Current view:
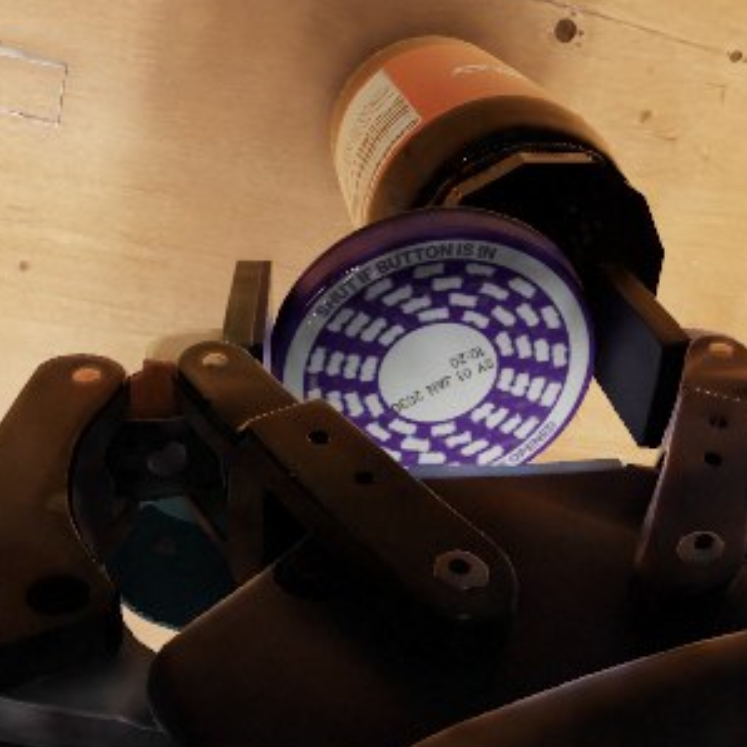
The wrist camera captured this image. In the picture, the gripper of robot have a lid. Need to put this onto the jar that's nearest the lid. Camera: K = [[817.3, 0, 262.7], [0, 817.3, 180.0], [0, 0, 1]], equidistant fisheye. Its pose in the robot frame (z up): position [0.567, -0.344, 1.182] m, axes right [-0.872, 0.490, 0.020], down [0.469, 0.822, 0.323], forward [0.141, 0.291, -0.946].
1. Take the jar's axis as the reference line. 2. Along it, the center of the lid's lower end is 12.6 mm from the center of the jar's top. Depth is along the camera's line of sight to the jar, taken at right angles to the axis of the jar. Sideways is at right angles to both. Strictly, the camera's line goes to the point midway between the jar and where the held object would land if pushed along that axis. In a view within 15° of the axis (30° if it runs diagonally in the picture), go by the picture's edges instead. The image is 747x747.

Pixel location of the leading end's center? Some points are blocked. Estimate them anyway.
(432, 354)
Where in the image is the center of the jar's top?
(544, 288)
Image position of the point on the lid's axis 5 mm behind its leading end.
(436, 368)
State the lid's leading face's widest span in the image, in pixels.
324
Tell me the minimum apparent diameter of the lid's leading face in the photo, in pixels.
262
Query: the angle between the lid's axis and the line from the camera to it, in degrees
36
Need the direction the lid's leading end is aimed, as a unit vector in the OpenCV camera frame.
[0.02, -0.37, 0.93]
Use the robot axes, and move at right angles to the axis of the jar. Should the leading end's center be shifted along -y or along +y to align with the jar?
+y
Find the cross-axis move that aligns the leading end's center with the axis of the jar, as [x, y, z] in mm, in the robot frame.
[-27.9, 6.5, 0.0]
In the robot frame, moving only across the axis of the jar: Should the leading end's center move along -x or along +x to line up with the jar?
-x
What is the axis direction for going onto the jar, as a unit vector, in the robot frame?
[0.00, 0.00, -1.00]
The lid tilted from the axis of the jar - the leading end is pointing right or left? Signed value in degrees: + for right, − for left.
3
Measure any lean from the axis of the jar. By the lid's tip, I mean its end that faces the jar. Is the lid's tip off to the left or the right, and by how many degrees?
The right, 3°
